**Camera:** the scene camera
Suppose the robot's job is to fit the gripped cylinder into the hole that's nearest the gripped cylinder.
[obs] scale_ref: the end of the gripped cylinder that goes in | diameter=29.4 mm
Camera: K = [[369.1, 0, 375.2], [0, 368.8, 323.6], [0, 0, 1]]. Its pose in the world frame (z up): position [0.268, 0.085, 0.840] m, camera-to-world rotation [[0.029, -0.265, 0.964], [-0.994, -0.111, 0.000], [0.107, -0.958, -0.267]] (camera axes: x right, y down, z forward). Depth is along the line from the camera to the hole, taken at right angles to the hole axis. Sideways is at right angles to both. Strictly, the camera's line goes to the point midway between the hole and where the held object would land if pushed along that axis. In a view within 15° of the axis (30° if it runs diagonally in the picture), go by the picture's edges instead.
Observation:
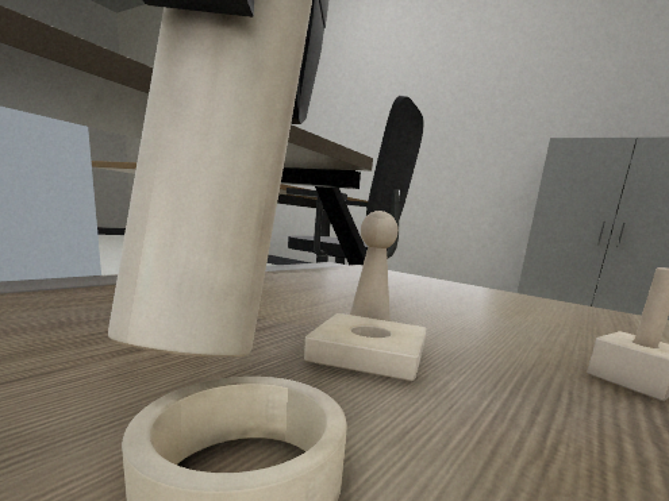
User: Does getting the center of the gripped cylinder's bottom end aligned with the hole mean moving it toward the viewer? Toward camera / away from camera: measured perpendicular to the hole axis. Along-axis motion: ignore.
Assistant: Yes
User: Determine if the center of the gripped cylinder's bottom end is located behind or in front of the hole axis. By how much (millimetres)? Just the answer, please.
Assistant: Behind, 20.5 mm
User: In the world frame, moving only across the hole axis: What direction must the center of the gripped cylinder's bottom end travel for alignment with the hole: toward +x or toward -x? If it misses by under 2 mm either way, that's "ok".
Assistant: -x
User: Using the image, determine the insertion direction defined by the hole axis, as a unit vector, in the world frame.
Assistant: [0.00, 0.00, -1.00]
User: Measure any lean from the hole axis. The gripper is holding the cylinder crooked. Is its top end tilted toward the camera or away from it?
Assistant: away
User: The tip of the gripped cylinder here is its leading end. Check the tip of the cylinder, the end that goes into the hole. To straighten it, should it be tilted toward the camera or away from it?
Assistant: Away from it
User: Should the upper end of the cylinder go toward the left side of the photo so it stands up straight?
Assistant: Yes
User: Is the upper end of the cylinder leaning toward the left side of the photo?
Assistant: No
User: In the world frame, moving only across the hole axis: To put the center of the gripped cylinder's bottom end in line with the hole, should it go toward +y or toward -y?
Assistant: -y
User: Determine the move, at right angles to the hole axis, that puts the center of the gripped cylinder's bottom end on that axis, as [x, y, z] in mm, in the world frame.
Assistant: [-13.6, -19.3, 0.0]
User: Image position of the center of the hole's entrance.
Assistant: x=245, y=417
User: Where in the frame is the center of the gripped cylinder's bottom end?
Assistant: x=184, y=345
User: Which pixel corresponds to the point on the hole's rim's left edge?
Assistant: x=150, y=427
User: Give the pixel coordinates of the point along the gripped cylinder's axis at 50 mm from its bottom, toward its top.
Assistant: x=221, y=132
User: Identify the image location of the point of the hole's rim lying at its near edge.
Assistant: x=253, y=469
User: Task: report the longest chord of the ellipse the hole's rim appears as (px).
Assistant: 177 px
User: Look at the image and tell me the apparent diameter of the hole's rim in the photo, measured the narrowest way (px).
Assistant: 87 px
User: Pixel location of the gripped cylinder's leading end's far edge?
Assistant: x=186, y=338
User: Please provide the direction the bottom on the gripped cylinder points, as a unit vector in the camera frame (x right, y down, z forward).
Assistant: [-0.17, 0.99, 0.01]
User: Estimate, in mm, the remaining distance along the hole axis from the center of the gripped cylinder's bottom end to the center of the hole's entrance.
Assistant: 8.5 mm
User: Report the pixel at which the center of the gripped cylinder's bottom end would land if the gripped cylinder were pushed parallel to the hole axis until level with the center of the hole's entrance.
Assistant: x=185, y=379
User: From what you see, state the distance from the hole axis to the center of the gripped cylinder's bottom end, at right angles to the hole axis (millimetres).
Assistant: 23.6 mm
